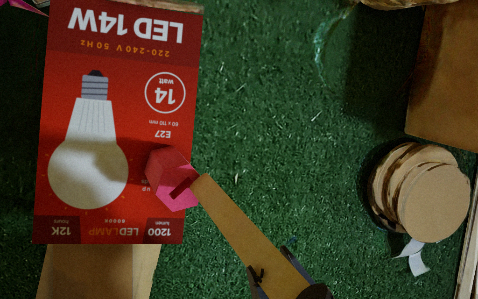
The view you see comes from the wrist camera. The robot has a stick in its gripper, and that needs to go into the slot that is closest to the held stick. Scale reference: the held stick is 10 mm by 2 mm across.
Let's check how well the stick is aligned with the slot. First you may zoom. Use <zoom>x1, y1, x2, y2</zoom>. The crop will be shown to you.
<zoom>150, 120, 260, 230</zoom>
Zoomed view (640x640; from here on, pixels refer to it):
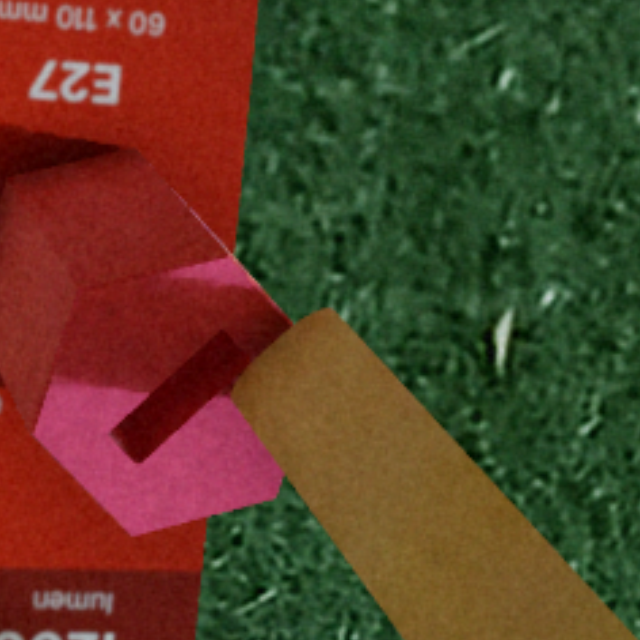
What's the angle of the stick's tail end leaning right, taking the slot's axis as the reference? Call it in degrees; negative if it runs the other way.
+1
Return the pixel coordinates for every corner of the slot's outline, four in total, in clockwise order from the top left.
(106, 434), (222, 328), (252, 361), (137, 466)
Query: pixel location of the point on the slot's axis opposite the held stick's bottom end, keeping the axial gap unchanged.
(181, 400)
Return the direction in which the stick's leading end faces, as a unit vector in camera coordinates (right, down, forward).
[-0.30, -0.22, 0.93]
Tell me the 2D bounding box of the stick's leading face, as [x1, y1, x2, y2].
[229, 303, 333, 400]
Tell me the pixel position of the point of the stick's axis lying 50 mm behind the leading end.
(476, 590)
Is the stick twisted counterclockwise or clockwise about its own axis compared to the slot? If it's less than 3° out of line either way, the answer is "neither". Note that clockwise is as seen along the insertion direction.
neither
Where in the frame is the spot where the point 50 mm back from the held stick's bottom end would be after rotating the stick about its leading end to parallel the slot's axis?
(467, 574)
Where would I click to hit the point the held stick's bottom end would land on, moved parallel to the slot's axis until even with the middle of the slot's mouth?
(279, 349)
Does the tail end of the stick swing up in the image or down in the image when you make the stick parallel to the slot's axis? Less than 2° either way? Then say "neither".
neither
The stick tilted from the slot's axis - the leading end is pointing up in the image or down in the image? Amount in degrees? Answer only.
Up, 1°
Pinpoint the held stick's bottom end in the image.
(281, 352)
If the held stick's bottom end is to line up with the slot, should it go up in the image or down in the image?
Down
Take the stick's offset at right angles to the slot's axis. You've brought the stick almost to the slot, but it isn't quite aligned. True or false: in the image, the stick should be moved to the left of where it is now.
True
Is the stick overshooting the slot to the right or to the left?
right
